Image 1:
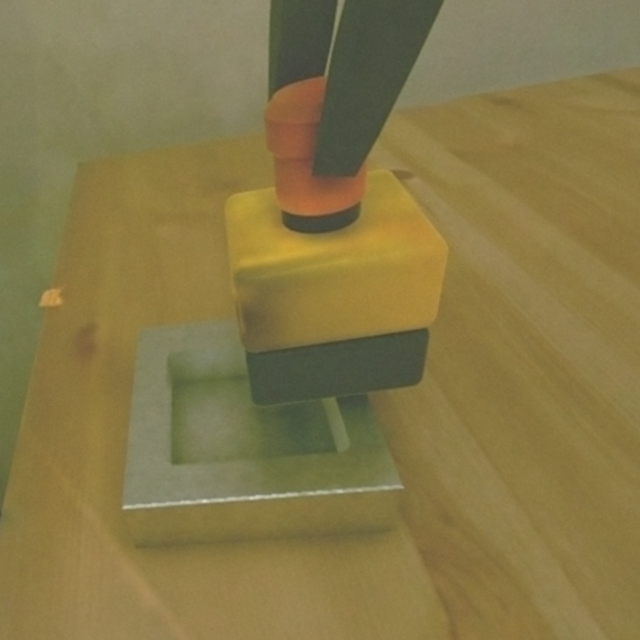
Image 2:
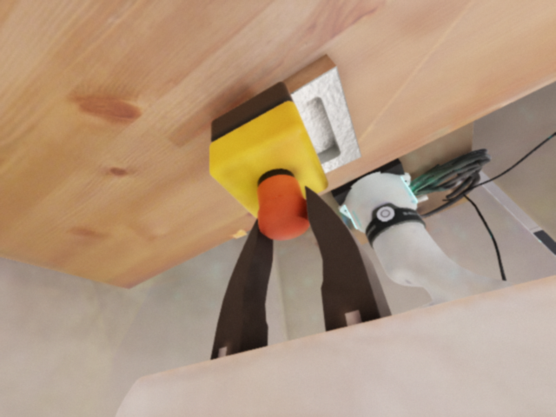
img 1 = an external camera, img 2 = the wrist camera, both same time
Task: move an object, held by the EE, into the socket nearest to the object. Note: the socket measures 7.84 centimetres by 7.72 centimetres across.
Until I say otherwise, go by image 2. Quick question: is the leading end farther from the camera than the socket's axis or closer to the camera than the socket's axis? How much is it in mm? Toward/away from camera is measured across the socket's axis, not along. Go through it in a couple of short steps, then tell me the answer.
Image 2: leading end at [264, 131], socket at [297, 146]
Image 1: leading end at [321, 350], socket at [247, 395]
Let g be the gap along the axis, d the offset away from image 2's camera, and s the offset to the right in image 2
s ≈ -27.8 mm
In image 2 it looks -23.4 mm out along the axis: 0.6 g + 0.8 d + 0.07 s = -23.4
In image 1 it looks 35.7 mm across the axis (right is positive): -0.99 d - 0.17 s = 35.7
Solving: g = 6.0 mm, d = -31.3 mm
So: closer, 31.3 mm
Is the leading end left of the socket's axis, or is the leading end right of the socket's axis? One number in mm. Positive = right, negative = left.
-27.8
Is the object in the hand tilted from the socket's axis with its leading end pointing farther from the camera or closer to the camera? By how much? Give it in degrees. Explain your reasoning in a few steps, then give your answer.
If it were straight, the object would be seen about 31° from end-on
It's seen about 36° from end-on
Its back end leans 36 - 31 = 5° farther from the camera, so its leading end points closer to the camera
So: closer, 5°
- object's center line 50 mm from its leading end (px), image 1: [319, 252]
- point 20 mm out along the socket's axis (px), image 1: [246, 361]
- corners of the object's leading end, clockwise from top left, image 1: [242, 322], [378, 299], [423, 387], [254, 410]
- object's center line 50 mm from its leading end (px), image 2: [271, 169]
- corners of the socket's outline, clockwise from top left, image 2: [245, 136], [319, 94], [342, 154], [280, 183]
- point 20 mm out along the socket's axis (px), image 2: [301, 158]
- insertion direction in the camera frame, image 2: [-0.14, -0.76, 0.64]
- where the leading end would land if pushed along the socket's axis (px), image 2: [263, 127]
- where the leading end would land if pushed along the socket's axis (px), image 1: [320, 361]
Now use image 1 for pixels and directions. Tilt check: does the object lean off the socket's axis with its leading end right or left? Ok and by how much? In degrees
right, 5°
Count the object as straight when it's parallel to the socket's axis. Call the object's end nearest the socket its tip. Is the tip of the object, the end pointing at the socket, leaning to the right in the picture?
Yes
